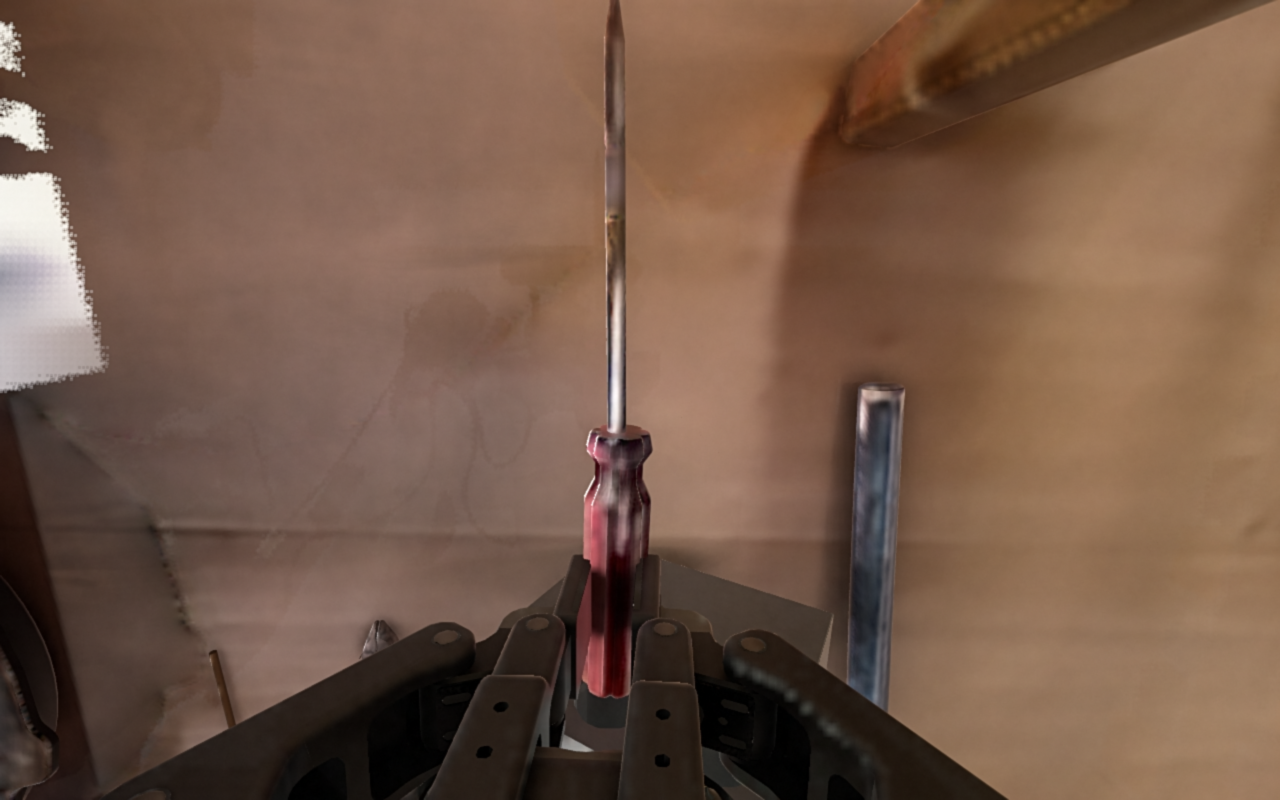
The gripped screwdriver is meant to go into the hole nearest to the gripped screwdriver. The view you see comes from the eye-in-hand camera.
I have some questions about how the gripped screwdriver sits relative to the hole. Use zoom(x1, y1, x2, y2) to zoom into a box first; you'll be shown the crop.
zoom(470, 420, 810, 760)
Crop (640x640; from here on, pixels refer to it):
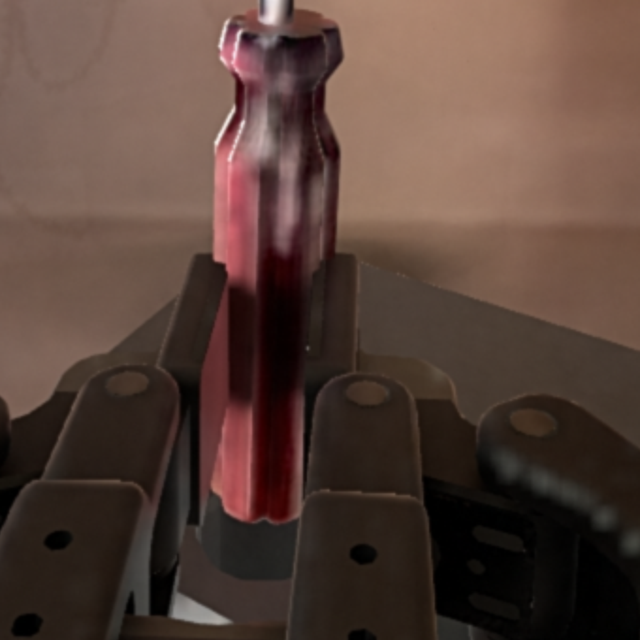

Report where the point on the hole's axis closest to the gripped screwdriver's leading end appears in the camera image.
[264, 500]

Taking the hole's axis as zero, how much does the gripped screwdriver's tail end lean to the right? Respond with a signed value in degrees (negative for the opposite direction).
1

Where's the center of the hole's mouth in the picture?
[264, 524]

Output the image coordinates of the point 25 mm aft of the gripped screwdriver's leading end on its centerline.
[269, 363]

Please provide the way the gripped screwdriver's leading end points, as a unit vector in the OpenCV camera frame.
[-0.03, 0.97, 0.23]

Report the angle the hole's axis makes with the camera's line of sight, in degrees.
45

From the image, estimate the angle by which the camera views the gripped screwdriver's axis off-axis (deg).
48

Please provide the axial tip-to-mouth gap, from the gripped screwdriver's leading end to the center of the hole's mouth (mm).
5

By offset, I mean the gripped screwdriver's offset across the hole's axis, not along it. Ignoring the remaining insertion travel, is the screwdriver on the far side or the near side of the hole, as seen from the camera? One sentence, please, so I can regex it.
It is on the far side.

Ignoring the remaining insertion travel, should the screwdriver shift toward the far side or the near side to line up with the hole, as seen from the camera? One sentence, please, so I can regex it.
It should shift toward the near side.

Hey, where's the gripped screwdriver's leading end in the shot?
[266, 492]

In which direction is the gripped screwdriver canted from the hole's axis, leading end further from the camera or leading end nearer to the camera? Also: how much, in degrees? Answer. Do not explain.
1° nearer

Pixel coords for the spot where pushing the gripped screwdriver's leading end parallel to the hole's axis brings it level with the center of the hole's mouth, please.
[266, 515]

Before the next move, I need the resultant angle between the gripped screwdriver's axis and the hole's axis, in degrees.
2
